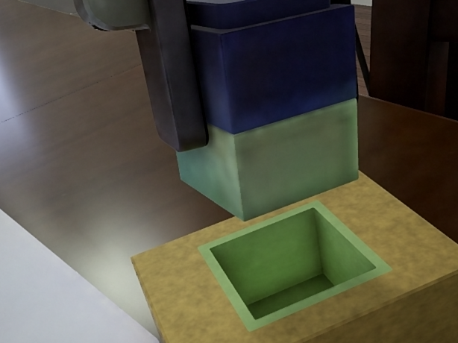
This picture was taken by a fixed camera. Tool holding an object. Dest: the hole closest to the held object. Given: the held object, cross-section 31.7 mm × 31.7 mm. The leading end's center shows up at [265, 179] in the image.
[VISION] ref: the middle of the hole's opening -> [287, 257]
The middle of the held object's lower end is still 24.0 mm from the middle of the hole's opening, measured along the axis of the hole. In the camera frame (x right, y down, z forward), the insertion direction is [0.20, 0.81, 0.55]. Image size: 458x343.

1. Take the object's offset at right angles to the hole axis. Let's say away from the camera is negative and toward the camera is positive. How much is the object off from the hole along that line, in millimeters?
-1.3 mm
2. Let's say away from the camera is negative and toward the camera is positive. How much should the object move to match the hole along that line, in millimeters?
+1.3 mm
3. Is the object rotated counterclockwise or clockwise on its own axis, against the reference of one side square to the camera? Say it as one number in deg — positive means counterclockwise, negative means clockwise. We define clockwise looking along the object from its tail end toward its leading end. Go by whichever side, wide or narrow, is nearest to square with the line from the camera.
+31
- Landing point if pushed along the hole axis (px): [280, 255]
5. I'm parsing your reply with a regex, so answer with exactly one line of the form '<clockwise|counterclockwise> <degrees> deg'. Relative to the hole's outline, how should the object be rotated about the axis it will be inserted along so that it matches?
clockwise 10 deg
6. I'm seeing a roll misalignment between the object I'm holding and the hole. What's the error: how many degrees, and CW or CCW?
10° CCW
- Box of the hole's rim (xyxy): [209, 207, 377, 320]
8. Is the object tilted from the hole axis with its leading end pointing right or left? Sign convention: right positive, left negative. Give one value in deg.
-5
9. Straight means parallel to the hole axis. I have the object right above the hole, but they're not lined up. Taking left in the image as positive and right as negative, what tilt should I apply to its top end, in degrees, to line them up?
5°
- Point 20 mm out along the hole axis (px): [275, 194]
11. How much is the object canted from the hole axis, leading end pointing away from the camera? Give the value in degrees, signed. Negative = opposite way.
-7
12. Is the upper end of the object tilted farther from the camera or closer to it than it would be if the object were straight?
farther
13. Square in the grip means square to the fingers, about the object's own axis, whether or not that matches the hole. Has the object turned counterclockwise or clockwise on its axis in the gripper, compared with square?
Counterclockwise
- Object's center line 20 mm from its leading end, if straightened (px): [251, 105]
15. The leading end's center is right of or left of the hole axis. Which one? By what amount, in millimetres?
1.8 mm left
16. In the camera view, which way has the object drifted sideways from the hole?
To the left
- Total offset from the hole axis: 2.2 mm
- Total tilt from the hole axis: 9°
